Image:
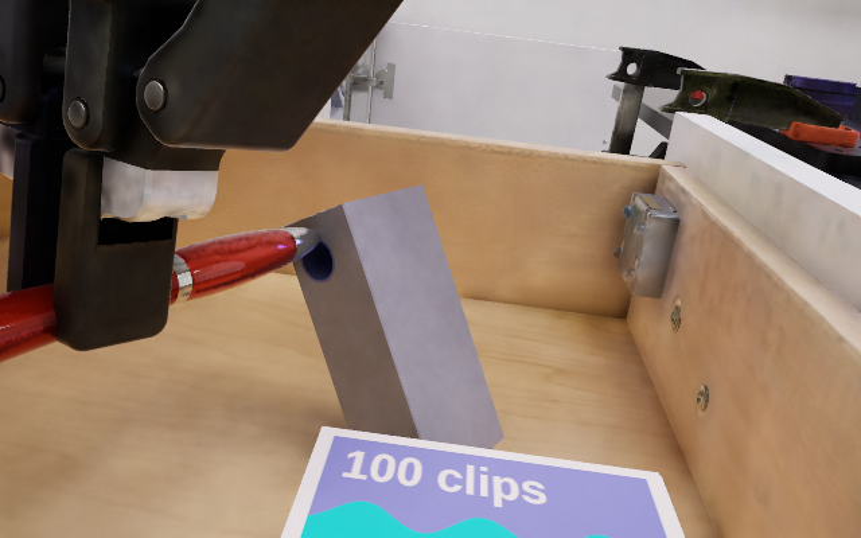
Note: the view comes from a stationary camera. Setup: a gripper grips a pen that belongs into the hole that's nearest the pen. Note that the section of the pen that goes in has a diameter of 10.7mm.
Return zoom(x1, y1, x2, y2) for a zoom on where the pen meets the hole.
zoom(190, 150, 370, 330)
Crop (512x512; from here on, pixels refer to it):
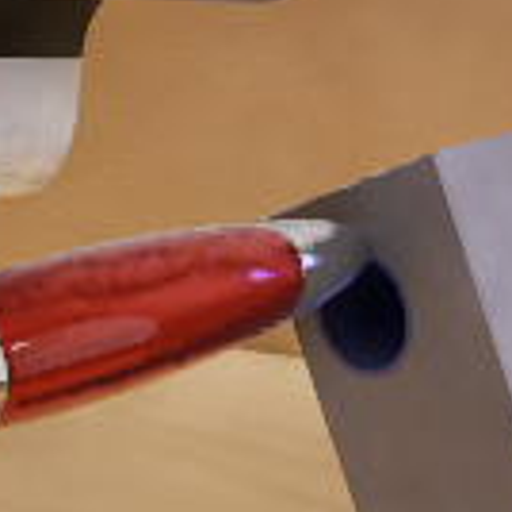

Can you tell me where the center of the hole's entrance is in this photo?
(361, 313)

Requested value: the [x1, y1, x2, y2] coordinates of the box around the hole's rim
[318, 254, 406, 371]

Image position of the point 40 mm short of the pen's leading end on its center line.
(76, 330)

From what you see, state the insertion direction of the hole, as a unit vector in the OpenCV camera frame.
[0.56, -0.23, 0.80]

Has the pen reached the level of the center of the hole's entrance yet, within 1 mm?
Yes

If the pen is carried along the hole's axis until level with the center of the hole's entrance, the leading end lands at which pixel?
(364, 245)

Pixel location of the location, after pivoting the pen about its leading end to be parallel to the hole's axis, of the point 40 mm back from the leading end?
(45, 335)

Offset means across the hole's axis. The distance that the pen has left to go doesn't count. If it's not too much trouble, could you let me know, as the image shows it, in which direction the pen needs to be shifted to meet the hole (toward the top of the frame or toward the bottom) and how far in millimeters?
Toward the bottom of the frame, 6.5 mm

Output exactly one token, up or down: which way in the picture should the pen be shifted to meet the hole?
down

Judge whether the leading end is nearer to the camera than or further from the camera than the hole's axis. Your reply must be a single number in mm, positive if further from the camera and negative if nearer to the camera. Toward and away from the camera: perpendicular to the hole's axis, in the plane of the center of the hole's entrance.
-3.3

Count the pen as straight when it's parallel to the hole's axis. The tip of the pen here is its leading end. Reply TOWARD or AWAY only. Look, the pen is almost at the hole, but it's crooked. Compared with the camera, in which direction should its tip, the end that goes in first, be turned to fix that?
TOWARD
